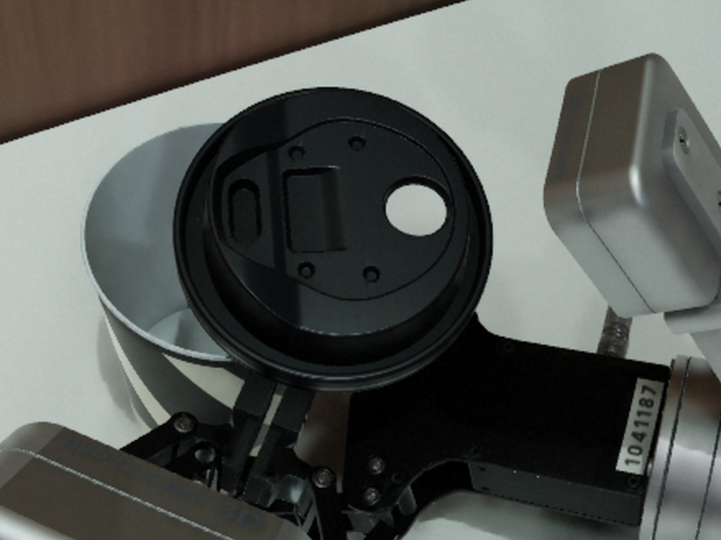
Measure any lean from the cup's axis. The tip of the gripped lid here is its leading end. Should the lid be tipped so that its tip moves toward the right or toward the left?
Its tip should move toward the left.
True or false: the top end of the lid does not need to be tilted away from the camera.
False
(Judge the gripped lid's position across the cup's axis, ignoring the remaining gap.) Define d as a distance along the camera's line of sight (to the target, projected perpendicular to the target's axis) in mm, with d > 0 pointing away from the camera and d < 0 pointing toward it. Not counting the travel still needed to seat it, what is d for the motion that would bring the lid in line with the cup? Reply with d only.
6.4
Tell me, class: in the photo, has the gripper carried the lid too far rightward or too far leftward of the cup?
It has carried it too far rightward.
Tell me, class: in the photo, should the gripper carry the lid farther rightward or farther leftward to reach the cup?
It should carry it farther leftward.
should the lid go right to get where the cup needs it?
no
